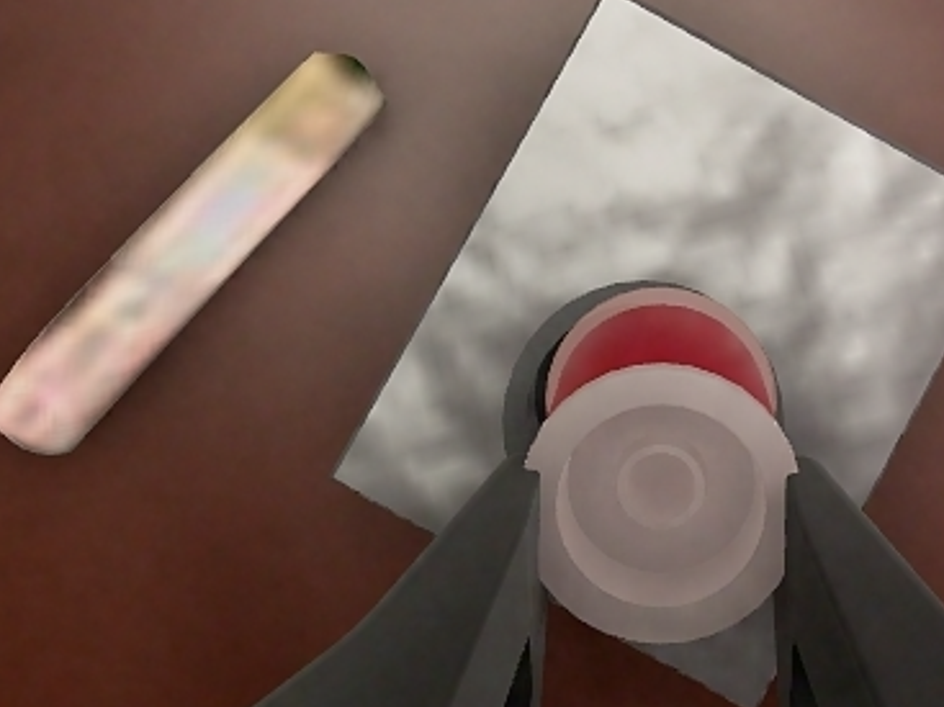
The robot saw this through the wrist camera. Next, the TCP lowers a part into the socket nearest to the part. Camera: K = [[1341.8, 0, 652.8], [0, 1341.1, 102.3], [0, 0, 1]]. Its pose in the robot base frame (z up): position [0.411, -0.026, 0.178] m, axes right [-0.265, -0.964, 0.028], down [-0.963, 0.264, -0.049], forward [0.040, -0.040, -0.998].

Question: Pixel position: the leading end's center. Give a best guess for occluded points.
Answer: (661, 397)
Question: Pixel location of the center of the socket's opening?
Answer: (643, 421)
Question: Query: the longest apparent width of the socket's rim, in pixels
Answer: 239 px
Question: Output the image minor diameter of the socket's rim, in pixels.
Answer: 234 px
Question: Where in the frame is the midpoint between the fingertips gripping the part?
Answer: (661, 513)
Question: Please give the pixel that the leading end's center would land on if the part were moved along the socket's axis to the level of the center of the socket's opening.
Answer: (658, 384)
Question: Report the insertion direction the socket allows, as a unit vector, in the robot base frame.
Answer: [0.00, 0.00, -1.00]
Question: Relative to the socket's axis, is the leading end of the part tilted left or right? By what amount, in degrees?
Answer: right, 2°
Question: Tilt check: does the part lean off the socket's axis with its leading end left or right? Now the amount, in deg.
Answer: right, 2°
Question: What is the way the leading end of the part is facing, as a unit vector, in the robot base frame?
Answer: [0.13, -0.07, -0.99]
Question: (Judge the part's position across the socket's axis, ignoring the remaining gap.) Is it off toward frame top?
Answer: Yes
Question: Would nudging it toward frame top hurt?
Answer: Yes
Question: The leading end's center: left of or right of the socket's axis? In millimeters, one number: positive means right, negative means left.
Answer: +2
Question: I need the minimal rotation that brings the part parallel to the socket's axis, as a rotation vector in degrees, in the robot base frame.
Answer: [4, 8, 0]
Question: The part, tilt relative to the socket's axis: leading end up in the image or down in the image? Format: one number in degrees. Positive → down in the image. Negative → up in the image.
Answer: -8
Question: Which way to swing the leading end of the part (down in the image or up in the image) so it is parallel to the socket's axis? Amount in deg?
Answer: down, 8°
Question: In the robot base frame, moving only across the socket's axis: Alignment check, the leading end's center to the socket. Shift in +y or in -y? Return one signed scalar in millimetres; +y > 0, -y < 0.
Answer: +3
